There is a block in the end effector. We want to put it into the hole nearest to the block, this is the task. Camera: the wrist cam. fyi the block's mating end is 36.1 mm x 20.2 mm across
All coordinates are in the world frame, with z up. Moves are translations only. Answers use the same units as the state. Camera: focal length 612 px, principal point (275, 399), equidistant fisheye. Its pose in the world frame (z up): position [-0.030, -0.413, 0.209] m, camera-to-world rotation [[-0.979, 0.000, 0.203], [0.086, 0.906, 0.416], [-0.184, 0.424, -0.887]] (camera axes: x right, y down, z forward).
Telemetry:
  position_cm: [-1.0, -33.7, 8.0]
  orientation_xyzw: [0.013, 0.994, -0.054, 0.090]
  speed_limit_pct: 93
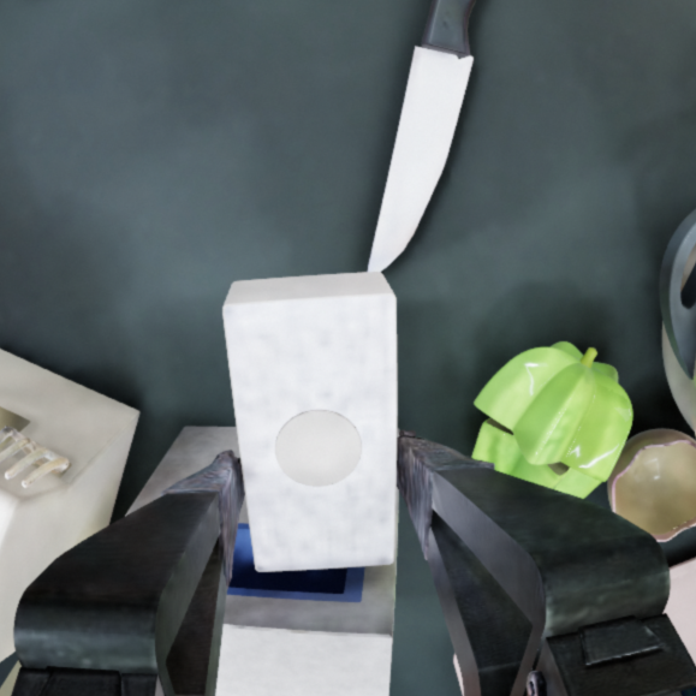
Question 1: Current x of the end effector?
-1.0 cm
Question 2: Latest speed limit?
93%
